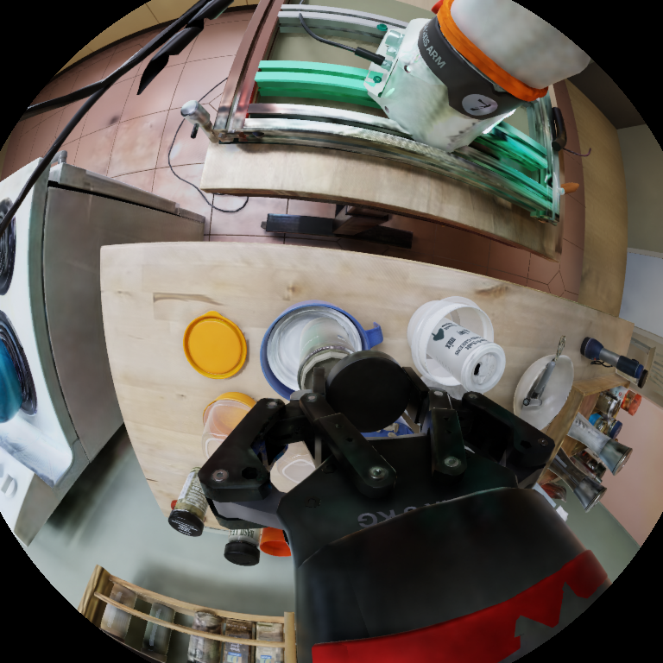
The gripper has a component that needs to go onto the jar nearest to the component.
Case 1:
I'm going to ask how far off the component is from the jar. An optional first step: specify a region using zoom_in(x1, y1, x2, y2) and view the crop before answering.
zoom_in(260, 240, 480, 460)
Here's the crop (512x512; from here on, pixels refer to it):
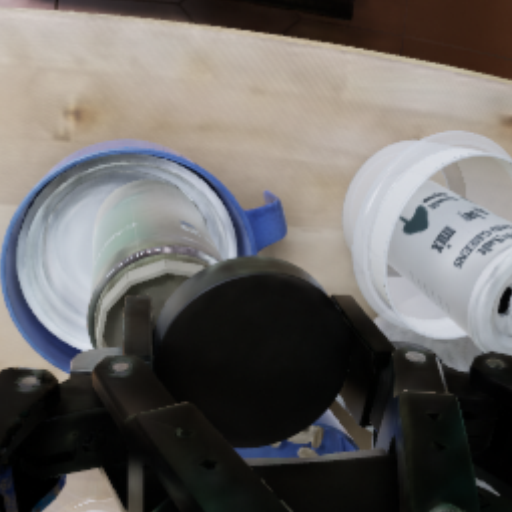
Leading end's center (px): (247, 345)
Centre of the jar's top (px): (171, 337)
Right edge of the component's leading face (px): (335, 314)
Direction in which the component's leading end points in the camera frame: [-0.06, -0.23, 0.97]
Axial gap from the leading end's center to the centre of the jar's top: 20.1 mm
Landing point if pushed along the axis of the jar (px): (232, 312)
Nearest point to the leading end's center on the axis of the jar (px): (179, 373)
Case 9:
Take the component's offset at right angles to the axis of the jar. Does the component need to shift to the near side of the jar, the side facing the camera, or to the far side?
far
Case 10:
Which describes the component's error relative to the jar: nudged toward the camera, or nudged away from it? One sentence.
It's nudged toward the camera.
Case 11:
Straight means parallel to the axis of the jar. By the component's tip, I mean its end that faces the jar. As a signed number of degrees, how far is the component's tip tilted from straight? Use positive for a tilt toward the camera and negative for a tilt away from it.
-4°
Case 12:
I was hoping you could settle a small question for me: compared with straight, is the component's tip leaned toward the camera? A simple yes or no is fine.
No
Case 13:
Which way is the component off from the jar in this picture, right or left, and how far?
Right, 19.2 mm
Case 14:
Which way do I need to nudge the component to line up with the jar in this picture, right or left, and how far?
Left, 19.2 mm
